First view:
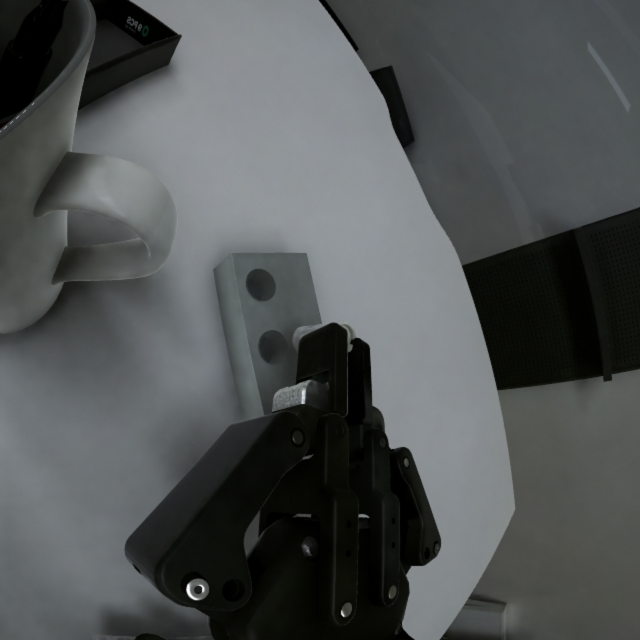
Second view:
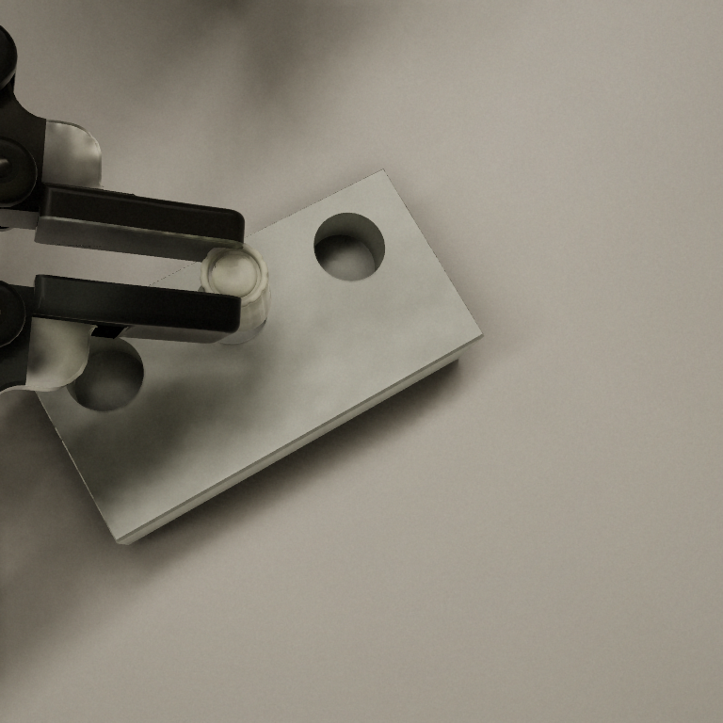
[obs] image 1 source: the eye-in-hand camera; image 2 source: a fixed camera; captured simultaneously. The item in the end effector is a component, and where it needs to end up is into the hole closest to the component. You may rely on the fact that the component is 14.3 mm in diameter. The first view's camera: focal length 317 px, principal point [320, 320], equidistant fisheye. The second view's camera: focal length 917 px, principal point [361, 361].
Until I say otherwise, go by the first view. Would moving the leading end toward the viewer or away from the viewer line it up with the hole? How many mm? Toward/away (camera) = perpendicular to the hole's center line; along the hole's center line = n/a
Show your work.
The first view: leading end at [303, 341], hole at [273, 347]
The second view: leading end at [239, 300], hole at [231, 307]
Let g be the gap along the axis, d the offset away from the first view's camera, and s the offset downward in the first view
s ≈ 0.6 mm
In the first view it looks 14.7 mm out along the axis: 0.52 g + 0.85 d = 14.7
In the second view it looks 1.6 mm out along the axis: 0.26 g - 0.81 d - 0.53 s = 1.6
Solving: g = 21.1 mm, d = 4.4 mm
=> 4.4 mm toward
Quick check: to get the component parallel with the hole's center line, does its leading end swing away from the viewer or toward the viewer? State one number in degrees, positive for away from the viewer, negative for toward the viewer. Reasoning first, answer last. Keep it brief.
Leading end at [303, 341]
10 mm back along its center line: [317, 339]
If it were straight, that would be at [316, 338]
The difference has a component of 0.8 px away from the viewer
At about 1.69 px/mm, that's 0.8 / 1.69 = 0.5 mm
Its rear end leans asin(0.5 / 10) = 3° that way, so its leading end points toward the viewer
=> +3
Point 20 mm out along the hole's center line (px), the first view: [294, 341]
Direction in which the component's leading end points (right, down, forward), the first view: [-0.68, 0.11, 0.73]
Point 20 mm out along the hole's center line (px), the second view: [231, 284]
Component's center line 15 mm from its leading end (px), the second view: [236, 287]
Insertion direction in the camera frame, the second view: [-0.15, 0.21, 0.97]
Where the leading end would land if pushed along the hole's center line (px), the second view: [238, 323]
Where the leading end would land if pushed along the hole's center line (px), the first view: [280, 346]
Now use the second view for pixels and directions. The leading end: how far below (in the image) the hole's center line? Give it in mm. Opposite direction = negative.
+4.1
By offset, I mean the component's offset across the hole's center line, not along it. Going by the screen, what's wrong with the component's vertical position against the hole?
It's low
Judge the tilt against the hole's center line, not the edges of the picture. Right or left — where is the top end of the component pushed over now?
It is pushed over to the left.
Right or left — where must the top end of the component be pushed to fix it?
It must be pushed to the right.
